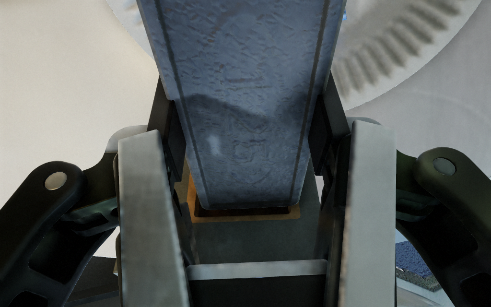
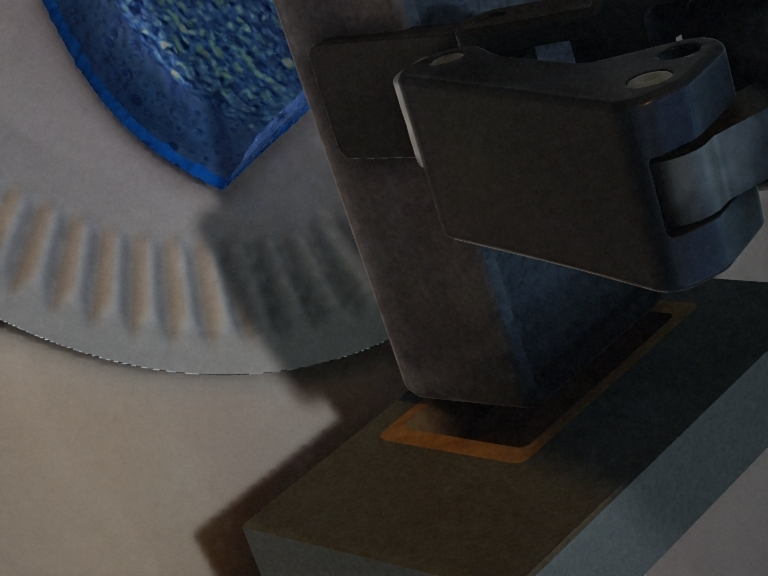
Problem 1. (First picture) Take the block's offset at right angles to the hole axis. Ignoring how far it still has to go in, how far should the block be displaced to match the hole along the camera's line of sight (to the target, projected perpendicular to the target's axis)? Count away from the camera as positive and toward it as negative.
-1.4 mm
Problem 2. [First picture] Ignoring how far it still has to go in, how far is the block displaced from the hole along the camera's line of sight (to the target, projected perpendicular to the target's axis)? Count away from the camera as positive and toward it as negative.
+1.4 mm
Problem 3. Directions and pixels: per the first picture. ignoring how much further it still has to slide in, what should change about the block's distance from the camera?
make it closer
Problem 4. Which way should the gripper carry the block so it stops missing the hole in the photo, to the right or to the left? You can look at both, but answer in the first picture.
It should carry it to the left.
